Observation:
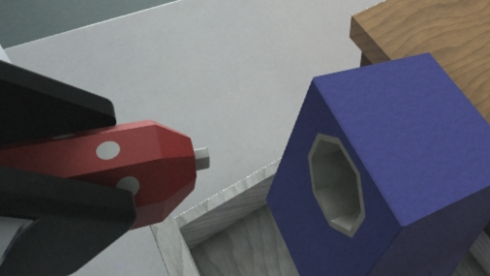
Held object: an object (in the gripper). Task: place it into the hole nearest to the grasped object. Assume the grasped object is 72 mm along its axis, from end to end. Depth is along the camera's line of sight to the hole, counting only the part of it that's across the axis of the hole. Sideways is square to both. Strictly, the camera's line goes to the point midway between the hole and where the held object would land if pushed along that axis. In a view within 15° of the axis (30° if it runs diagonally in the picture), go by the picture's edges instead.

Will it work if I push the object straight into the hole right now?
Not yet. Swing the object's rear end 4° down in the image and 4° towards the camera, pivoting on its leading end. Move the object 16 mm down in the image and 3 mm towards the camera. Then push it straight in.
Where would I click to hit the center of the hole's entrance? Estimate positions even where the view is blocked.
x=334, y=183
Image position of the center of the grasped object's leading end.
x=207, y=157
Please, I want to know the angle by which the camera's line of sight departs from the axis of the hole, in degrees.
62°
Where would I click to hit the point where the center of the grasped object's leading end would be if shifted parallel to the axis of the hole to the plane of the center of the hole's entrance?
x=312, y=127
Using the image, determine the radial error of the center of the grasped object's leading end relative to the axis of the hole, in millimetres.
16 mm
